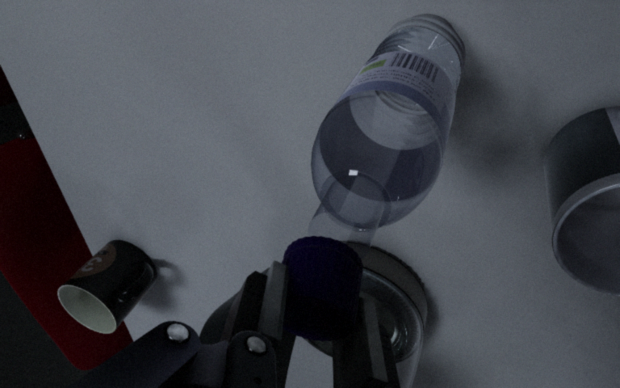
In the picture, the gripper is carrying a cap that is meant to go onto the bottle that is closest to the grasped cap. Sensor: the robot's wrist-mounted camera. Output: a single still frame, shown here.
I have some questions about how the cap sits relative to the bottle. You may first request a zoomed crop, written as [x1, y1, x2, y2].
[200, 70, 470, 340]
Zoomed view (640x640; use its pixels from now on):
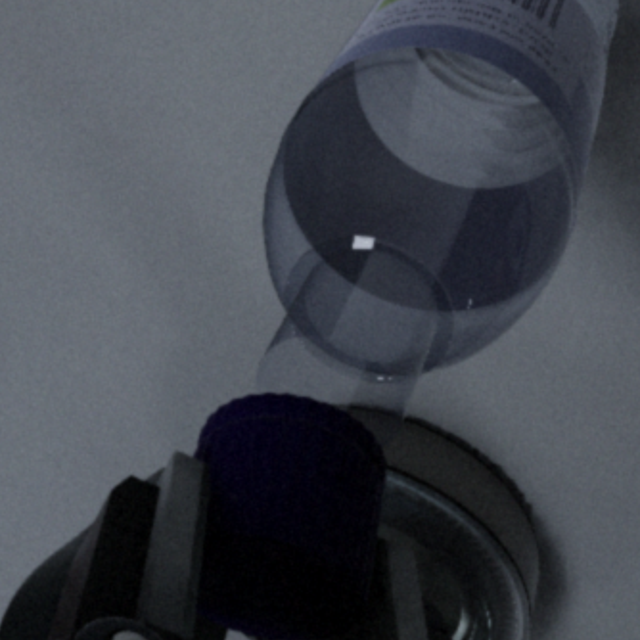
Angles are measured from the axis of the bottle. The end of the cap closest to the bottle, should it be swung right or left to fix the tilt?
It should be swung right.
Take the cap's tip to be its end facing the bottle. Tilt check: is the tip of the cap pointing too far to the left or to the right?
left
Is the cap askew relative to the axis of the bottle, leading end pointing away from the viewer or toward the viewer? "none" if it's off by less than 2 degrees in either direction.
toward
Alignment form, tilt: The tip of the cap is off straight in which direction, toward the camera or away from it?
The tip is off straight by 6° toward the camera.
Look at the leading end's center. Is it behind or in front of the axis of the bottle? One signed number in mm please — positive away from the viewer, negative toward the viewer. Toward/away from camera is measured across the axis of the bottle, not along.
+5.7
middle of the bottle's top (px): (366, 315)
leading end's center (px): (293, 452)
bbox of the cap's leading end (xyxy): [201, 390, 387, 507]
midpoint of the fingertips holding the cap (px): (261, 553)
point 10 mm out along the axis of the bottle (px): (350, 348)
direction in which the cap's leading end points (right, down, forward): [0.20, -0.70, 0.69]
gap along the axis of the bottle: 31.8 mm
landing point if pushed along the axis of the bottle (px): (348, 334)
